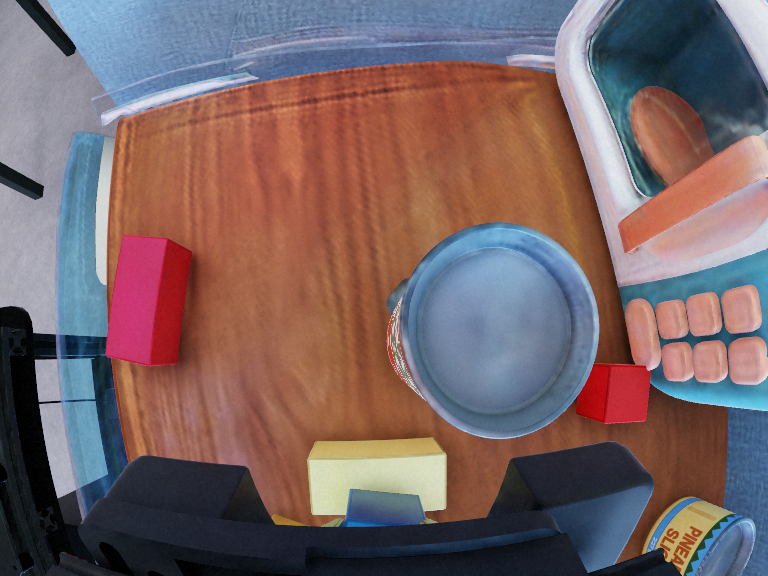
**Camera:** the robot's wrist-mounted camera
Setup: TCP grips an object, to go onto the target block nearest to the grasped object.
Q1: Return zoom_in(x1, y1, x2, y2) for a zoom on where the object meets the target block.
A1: zoom_in(280, 356, 500, 576)
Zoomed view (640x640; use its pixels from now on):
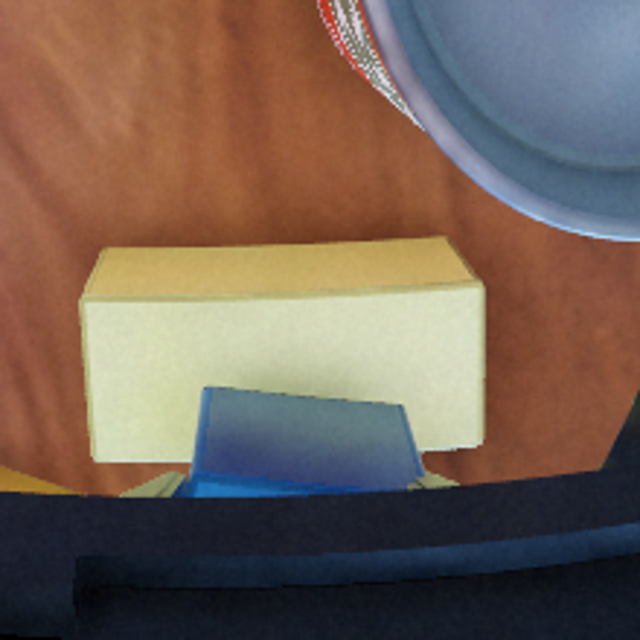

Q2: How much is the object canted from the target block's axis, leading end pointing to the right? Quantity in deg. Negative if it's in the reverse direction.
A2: 1.4

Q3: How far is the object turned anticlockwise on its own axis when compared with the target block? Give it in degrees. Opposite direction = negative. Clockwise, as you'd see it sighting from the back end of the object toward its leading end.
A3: -9.0

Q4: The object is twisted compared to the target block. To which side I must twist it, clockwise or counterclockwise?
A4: Counterclockwise

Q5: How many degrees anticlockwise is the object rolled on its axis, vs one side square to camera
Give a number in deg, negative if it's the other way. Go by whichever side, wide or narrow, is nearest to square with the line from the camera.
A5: -9.4

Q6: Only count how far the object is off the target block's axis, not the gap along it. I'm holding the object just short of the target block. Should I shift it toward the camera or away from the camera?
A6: I should shift it toward the camera.

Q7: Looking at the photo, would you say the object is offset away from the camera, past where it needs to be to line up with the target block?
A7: Yes

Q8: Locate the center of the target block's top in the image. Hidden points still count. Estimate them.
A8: [285, 380]

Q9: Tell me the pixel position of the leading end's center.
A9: [291, 481]

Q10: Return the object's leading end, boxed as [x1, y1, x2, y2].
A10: [181, 381, 407, 570]

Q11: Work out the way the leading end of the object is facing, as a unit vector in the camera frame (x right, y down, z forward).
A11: [-0.03, 0.09, 1.00]

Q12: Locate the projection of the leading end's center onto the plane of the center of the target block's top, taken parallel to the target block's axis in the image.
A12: [289, 457]
